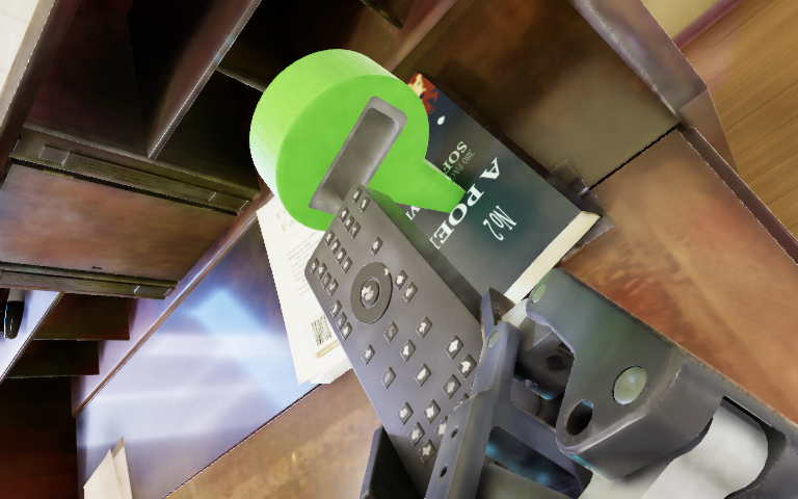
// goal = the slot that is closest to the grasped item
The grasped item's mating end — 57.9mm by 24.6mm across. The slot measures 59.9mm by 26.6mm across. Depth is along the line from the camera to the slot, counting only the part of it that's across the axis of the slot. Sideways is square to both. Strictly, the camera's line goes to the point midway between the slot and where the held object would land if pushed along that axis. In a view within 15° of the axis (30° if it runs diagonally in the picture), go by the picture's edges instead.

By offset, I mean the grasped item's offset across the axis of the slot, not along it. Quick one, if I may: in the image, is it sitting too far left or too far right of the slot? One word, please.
left
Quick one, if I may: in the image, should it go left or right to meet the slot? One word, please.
right
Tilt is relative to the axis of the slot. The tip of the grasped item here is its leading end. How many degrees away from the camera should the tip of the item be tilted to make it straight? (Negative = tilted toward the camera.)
-8°
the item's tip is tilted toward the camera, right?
no
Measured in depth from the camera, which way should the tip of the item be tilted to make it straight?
Toward the camera
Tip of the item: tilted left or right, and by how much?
Right by 2°
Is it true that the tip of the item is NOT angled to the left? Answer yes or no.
yes
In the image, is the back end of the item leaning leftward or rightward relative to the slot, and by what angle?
Leftward, 2°
